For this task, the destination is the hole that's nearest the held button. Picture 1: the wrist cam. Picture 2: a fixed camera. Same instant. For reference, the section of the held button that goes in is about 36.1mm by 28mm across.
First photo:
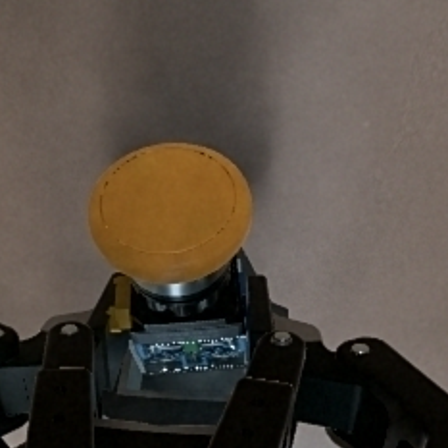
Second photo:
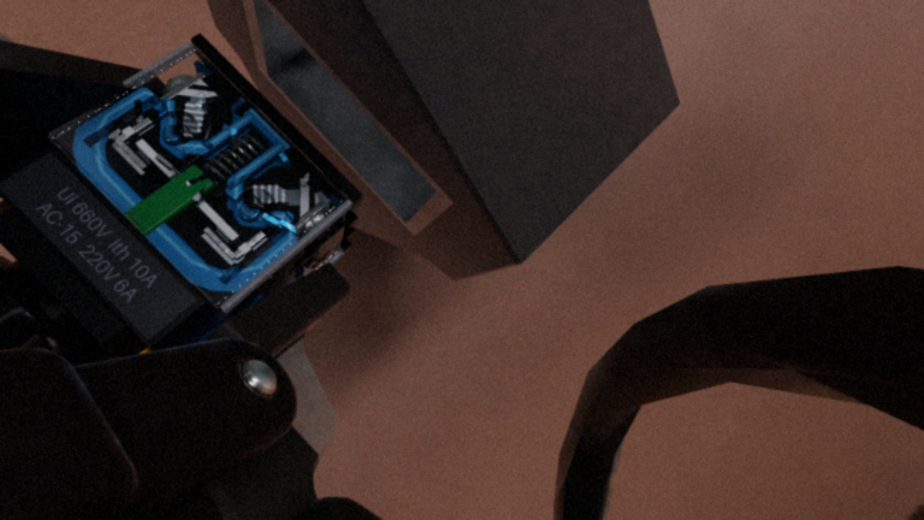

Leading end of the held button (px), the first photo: [193, 335]
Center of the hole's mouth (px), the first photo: [187, 353]
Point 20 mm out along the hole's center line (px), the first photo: [182, 323]
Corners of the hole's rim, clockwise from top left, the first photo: [139, 314], [245, 318], [243, 395], [126, 388]
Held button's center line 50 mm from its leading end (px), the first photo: [178, 260]
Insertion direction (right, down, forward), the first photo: [0.01, 0.82, 0.58]
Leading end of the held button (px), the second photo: [284, 154]
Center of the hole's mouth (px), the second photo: [341, 126]
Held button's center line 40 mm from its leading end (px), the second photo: [79, 308]
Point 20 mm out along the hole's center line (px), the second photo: [254, 198]
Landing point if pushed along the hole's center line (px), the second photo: [330, 116]
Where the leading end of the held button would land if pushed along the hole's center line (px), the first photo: [195, 351]
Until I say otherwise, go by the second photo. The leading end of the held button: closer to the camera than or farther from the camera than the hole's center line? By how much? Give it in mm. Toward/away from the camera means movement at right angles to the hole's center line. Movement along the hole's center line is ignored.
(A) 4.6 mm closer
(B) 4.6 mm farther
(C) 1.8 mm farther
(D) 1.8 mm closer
C
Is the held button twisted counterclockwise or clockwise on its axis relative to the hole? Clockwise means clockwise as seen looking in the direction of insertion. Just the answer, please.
Counterclockwise
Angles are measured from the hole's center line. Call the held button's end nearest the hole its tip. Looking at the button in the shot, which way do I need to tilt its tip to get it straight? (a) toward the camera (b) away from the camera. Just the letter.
a
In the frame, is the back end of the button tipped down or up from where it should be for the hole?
up
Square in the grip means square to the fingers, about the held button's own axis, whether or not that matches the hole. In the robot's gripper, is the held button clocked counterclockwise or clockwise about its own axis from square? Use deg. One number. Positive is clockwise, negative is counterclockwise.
-7
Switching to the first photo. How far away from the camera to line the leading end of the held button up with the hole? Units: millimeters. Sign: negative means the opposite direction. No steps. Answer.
-0.5
